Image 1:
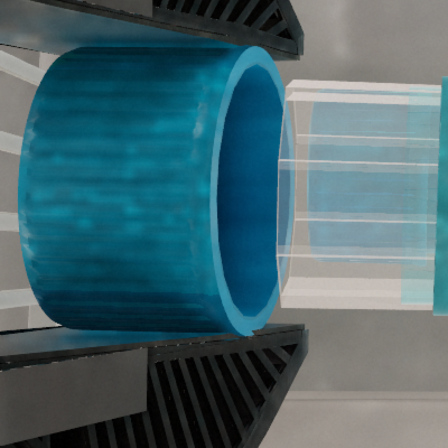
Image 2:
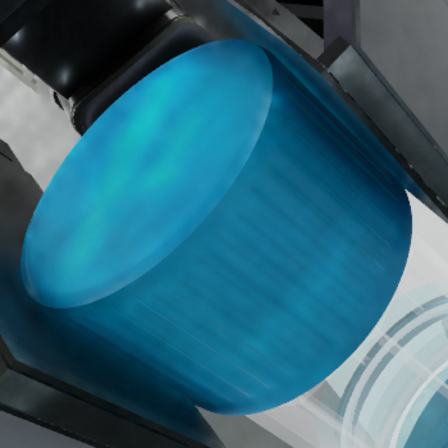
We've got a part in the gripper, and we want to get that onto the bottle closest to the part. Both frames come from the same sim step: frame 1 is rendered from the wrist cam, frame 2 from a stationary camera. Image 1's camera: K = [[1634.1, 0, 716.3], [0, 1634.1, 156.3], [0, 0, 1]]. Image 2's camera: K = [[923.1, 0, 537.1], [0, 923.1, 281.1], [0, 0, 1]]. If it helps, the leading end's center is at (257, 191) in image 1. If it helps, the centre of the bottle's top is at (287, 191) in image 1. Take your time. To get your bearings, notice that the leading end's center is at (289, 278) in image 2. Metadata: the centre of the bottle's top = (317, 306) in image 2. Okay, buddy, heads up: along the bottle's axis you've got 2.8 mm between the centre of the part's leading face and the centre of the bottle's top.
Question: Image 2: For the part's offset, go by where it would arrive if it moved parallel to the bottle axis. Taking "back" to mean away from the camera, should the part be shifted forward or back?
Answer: forward
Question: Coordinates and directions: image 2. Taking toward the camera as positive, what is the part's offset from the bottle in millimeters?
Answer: -3.5 mm
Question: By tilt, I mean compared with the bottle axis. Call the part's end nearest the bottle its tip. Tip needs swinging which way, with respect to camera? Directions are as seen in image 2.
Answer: Toward the camera.
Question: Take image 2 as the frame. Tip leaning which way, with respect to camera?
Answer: Away from the camera.
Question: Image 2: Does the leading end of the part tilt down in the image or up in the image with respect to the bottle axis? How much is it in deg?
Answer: 0°
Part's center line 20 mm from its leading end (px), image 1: (73, 188)
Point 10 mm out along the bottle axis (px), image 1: (193, 189)
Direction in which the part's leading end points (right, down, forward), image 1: [1.00, 0.01, 0.00]
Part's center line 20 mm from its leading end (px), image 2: (143, 162)
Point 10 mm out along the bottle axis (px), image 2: (245, 248)
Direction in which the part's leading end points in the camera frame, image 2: [0.46, 0.52, 0.72]
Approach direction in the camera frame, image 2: [0.56, 0.58, 0.59]
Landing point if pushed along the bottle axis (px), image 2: (308, 293)
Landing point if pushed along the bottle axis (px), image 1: (284, 191)
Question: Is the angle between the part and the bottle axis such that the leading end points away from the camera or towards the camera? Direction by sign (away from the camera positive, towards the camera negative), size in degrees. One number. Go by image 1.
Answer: -10
